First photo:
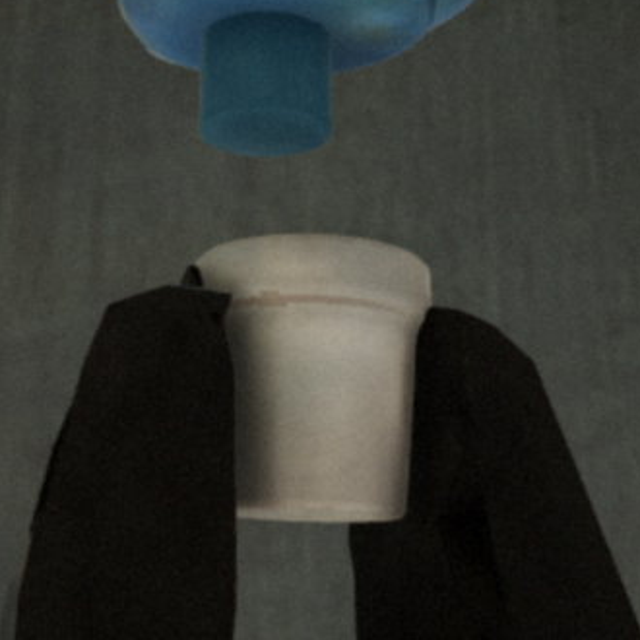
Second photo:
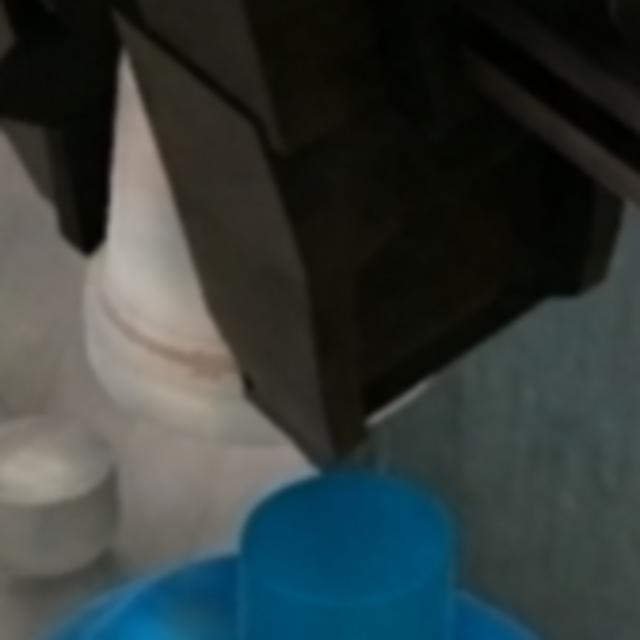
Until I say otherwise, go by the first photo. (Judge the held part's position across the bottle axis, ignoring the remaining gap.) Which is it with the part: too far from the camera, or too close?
Too close to the camera, 2.8 mm.
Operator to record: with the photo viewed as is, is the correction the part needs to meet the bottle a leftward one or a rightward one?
Leftward
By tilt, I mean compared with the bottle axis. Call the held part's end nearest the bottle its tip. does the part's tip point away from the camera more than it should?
yes
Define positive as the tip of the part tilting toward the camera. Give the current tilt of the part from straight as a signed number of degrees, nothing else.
-3.6
